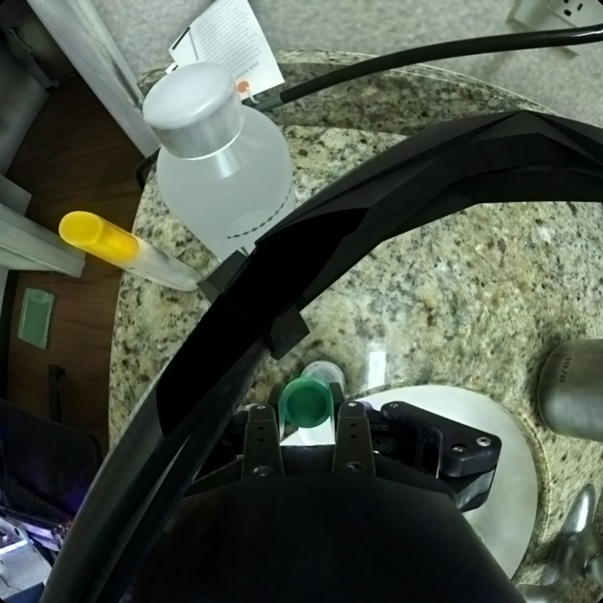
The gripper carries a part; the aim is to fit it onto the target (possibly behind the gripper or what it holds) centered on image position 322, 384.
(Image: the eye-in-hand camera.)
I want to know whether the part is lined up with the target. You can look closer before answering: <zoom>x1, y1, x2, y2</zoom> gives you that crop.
<zoom>230, 340, 360, 470</zoom>
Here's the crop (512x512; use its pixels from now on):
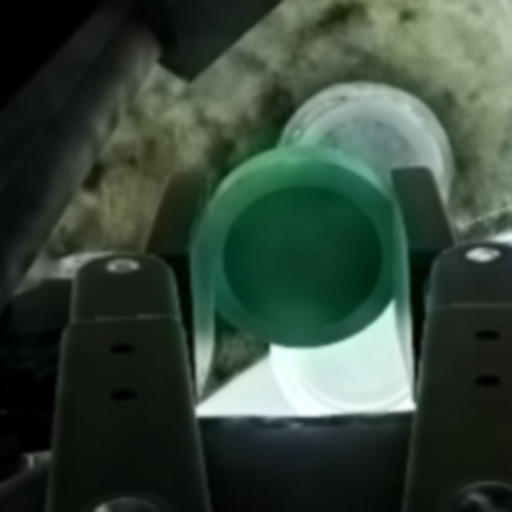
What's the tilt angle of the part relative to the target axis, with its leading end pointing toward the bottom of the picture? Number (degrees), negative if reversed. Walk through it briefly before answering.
Leading end at (301, 238)
10 mm back along its center line: (302, 261)
If it were straight, that would be at (300, 249)
The difference has a component of 12.8 px toward the bottom of the picture
At about 6.56 px/mm, that's 12.8 / 6.56 = 2.0 mm
Its back end leans asin(2.0 / 10) = 12° that way, so its leading end points toward the top of the picture
Answer: -12
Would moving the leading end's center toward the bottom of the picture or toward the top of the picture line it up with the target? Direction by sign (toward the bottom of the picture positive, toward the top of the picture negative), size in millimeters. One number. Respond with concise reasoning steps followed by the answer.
Leading end at (301, 238), target at (364, 174)
Gap along the axis ≈ 16.0 mm
Pushed straight on, it lands at (303, 222)
Its miss has a component of 47.9 px toward the bottom of the picture
Scale that way ≈ 5.78 px/mm
Offset = 47.9 / 5.78 = 8.3 mm
Answer: -8.3
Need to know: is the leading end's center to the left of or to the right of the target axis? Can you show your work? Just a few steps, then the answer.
Leading end at (301, 238), target at (364, 174)
Gap along the axis ≈ 16.0 mm
Pushed straight on, it lands at (303, 222)
Its miss has a component of 60.7 px left
Scale that way ≈ 5.94 px/mm
Offset = 60.7 / 5.94 = 10.2 mm
Answer: Left
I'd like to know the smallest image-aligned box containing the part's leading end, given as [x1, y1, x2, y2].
[202, 145, 400, 325]
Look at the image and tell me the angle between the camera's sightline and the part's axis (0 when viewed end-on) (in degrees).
21°
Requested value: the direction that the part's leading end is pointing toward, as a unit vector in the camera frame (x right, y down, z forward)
[0.01, -0.02, 1.00]
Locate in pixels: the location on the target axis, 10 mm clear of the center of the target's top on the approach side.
(366, 181)
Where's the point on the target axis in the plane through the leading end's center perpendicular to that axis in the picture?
(368, 185)
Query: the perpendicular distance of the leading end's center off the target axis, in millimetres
13.2 mm
